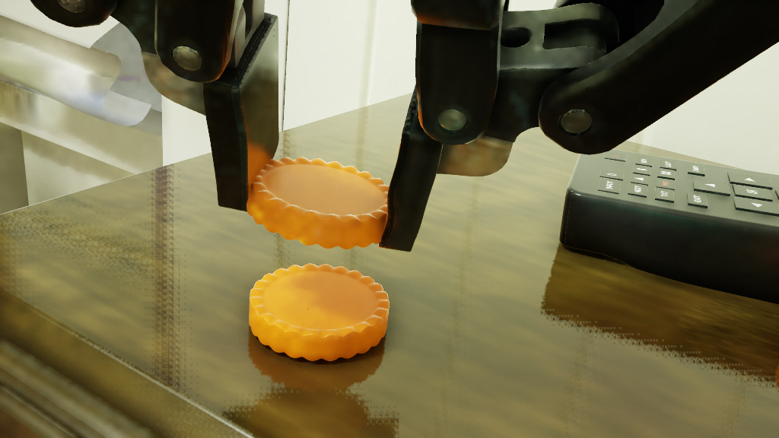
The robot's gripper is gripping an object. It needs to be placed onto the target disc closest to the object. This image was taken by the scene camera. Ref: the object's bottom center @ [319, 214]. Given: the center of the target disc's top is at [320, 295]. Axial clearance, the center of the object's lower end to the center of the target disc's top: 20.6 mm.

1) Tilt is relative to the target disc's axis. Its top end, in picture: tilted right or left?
right

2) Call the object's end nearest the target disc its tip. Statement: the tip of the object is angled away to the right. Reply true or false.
false

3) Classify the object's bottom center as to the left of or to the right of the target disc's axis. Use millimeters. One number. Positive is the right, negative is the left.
-1.4

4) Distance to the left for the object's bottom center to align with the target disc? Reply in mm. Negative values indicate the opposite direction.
-1.4

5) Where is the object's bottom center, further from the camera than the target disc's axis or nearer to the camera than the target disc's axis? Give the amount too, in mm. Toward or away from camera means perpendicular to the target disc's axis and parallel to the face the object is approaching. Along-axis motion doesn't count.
Nearer, 0.7 mm

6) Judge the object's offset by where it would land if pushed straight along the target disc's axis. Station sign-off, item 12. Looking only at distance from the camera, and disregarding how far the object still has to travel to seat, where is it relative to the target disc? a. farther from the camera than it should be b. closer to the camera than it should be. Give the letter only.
b

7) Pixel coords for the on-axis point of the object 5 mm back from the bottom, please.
[323, 193]

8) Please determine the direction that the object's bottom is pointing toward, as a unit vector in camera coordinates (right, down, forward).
[-0.21, 0.89, 0.40]

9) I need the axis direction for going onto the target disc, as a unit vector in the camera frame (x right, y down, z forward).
[-0.10, 0.91, 0.40]

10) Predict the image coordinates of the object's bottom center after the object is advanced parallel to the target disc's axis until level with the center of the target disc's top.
[314, 296]
